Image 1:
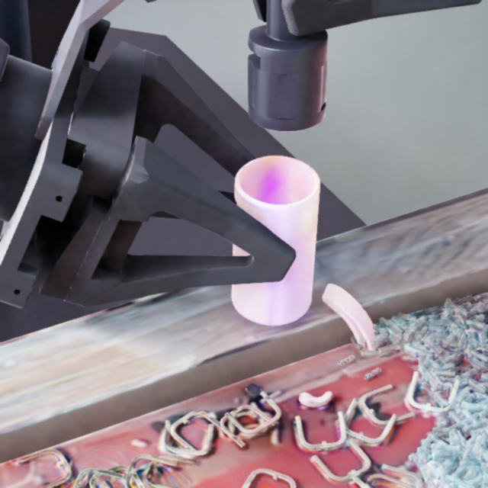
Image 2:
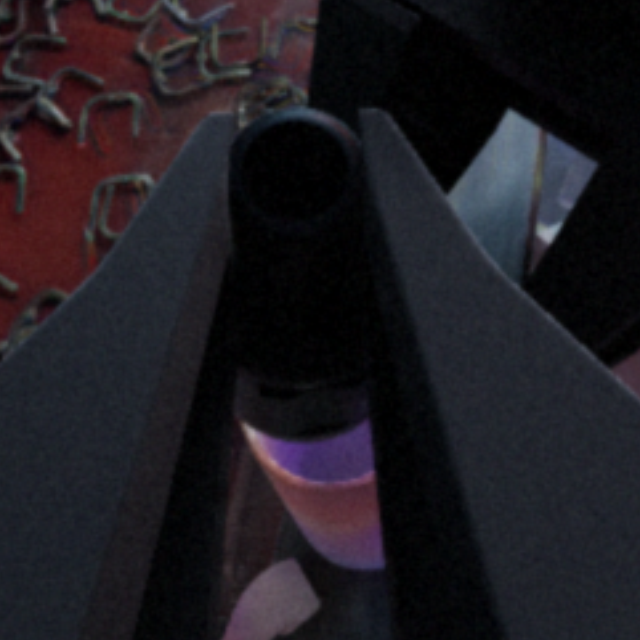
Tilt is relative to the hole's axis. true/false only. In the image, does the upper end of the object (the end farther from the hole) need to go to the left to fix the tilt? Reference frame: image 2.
true

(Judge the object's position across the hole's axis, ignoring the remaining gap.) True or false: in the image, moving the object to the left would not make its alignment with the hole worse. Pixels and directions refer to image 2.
False

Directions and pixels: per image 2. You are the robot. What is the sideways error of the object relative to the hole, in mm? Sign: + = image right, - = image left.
-1 mm

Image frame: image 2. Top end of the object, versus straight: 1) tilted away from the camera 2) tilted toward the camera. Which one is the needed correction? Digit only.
1

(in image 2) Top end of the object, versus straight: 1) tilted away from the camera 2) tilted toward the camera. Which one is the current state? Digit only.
2

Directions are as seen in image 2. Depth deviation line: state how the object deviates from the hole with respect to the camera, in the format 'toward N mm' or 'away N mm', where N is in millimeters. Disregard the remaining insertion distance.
toward 2 mm
